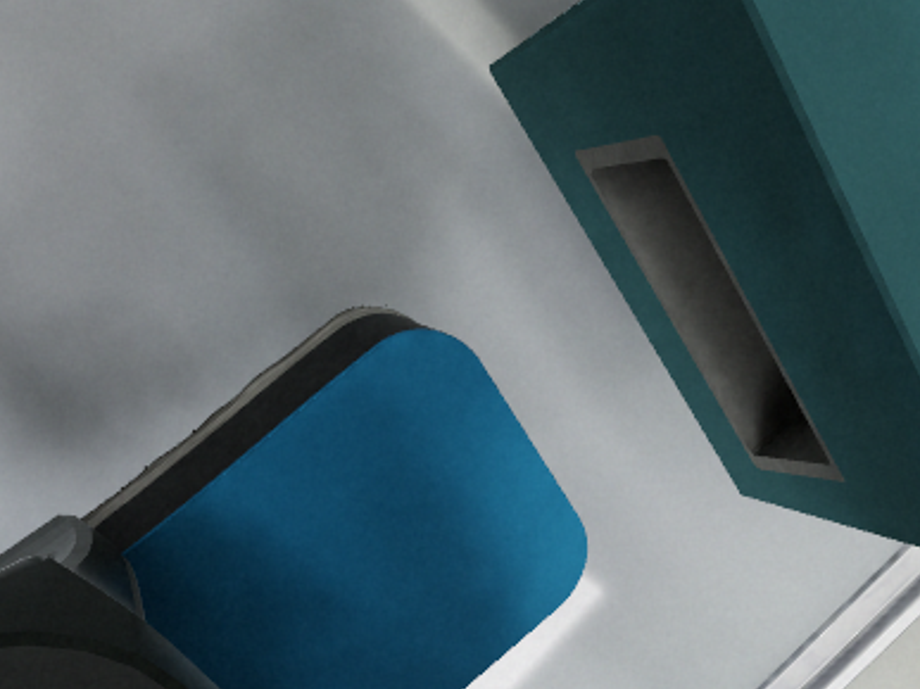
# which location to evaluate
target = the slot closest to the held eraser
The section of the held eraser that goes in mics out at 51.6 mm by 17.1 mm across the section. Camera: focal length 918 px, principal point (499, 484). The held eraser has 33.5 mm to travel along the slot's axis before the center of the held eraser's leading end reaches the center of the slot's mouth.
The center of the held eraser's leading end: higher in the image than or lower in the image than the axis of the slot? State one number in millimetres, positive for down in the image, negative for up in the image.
-7

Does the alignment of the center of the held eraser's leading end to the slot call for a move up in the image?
no

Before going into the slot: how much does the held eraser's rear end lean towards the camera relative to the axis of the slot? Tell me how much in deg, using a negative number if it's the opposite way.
-1

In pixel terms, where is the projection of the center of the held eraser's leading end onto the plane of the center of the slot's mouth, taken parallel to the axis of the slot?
(677, 287)

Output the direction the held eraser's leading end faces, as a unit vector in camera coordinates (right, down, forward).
[0.76, -0.63, 0.17]

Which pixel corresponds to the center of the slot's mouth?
(712, 322)

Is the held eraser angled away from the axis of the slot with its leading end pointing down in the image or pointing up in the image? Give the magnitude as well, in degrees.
0 deg

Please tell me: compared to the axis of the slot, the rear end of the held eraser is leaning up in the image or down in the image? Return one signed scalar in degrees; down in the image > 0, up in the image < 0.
0

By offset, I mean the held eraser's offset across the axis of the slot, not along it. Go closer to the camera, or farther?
Closer.

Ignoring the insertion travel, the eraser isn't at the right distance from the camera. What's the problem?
It's too far from the camera.

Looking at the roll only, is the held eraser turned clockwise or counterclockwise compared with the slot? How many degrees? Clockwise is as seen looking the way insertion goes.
clockwise, 10 deg

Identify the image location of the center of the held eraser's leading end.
(509, 425)
